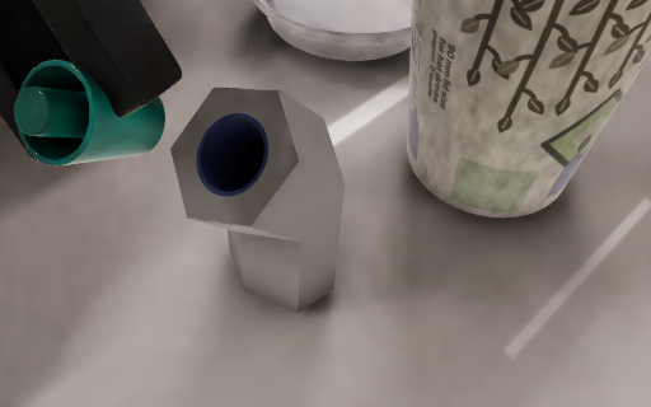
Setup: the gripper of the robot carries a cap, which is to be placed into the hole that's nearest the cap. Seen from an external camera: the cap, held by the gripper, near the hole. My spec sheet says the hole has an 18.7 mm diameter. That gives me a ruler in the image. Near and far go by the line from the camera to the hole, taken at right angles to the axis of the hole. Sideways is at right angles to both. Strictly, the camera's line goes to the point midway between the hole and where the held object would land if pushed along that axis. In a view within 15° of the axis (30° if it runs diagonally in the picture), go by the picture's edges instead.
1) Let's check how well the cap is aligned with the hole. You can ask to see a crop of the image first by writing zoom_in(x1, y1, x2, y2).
zoom_in(0, 0, 370, 370)
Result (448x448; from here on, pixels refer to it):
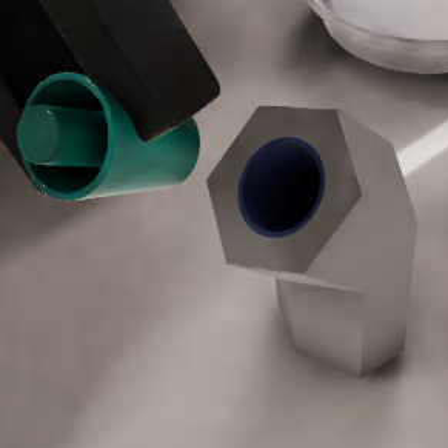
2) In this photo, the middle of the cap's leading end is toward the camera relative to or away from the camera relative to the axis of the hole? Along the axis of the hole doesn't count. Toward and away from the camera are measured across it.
away
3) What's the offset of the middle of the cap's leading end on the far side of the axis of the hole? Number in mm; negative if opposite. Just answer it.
1.6
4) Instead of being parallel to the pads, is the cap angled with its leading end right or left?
right
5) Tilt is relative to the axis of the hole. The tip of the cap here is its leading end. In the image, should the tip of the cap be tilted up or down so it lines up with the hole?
down
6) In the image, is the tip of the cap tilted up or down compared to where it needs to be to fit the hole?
up
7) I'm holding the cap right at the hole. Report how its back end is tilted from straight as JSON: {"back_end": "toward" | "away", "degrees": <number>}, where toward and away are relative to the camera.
{"back_end": "toward", "degrees": 6}
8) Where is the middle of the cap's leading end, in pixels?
(165, 144)
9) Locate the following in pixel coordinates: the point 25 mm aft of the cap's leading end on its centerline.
(52, 135)
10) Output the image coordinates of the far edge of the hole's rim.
(247, 172)
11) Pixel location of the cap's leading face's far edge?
(132, 131)
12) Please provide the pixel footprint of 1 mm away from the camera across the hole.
4.0
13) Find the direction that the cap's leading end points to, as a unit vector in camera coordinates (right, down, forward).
[0.42, -0.05, 0.90]
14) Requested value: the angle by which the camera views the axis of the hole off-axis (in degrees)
37°
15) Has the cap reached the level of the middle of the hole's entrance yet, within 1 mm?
no
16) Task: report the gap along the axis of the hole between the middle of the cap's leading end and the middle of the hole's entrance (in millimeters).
32.8 mm
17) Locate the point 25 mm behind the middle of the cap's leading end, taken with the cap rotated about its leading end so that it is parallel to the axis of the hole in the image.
(51, 96)
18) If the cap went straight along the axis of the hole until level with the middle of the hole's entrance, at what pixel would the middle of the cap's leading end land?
(272, 189)
